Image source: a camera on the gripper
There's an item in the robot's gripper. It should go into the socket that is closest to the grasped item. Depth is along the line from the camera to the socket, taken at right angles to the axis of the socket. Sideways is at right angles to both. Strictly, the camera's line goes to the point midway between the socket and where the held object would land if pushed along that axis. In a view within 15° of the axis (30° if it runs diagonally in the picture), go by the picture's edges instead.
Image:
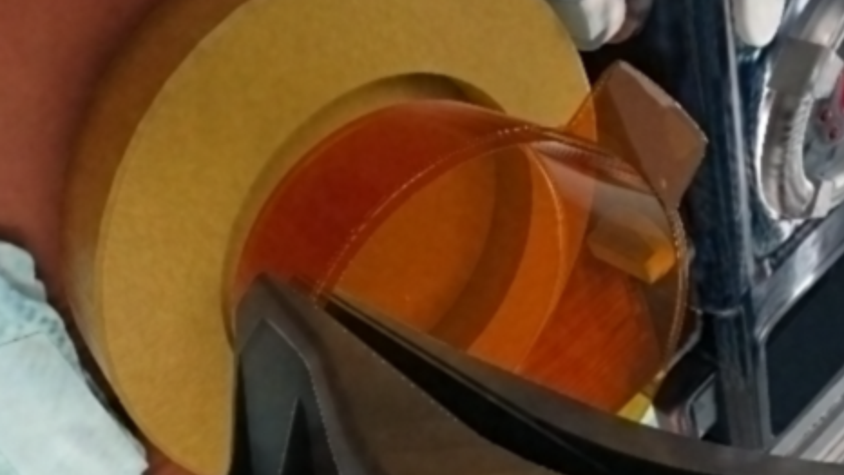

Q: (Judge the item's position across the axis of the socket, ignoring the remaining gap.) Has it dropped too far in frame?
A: Yes

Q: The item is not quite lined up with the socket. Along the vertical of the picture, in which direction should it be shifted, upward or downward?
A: Upward

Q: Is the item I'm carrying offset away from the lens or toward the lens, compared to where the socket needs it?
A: It's offset toward the lens.

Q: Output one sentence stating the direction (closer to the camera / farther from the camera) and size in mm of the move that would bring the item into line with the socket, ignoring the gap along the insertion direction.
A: Move it 4.0 mm farther from the camera.

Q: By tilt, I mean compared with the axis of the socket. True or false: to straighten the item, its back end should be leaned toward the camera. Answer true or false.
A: false
